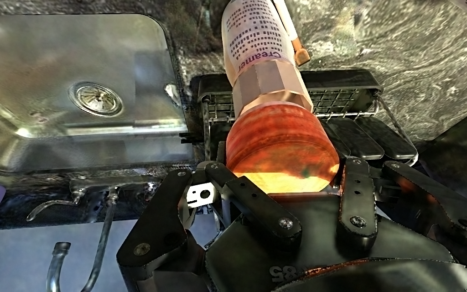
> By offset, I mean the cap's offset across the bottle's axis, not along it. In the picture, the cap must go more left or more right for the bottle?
More right
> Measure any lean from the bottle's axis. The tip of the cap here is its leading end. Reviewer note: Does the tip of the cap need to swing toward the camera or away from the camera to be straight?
The tip needs to swing 10.5° toward the camera.
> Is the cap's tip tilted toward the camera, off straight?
No.
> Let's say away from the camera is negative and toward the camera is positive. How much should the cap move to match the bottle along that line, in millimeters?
-4.4 mm
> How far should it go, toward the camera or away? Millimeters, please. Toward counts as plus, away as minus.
-4.4 mm
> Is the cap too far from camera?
No
